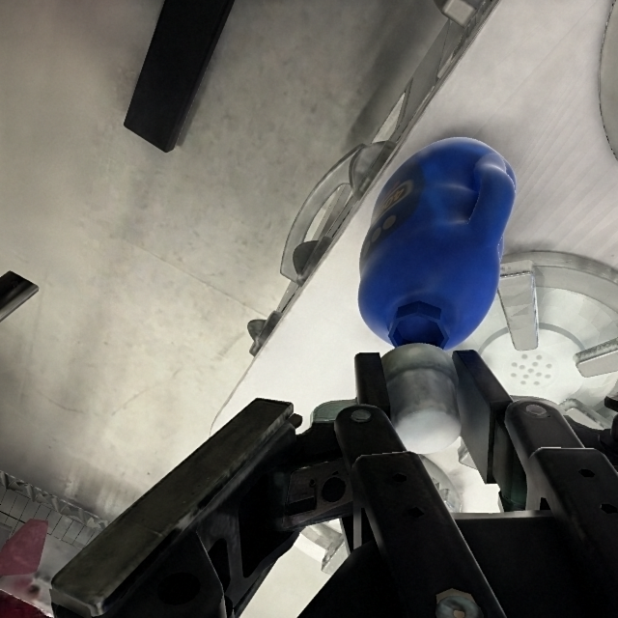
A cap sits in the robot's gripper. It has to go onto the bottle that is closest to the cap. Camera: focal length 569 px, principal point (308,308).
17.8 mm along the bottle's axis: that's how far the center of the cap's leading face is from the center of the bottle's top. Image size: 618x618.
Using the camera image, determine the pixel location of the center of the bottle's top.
(418,337)
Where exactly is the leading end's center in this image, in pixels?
(413,372)
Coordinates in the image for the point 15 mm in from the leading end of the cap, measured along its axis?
(421,409)
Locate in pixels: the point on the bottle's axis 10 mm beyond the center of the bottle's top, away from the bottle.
(415,356)
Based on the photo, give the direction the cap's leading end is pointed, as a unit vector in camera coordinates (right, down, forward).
[-0.01, -0.59, 0.81]
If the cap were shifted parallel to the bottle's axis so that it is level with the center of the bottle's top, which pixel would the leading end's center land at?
(418,337)
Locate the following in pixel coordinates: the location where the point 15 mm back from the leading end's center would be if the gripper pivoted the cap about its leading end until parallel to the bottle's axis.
(408,407)
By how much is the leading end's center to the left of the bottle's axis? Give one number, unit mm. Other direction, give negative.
-0.1
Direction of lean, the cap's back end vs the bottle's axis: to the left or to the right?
Right
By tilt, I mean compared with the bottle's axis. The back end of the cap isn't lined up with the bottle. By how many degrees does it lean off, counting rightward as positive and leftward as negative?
+14°
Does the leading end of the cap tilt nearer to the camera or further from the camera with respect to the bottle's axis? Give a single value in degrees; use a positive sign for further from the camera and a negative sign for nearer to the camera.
-1
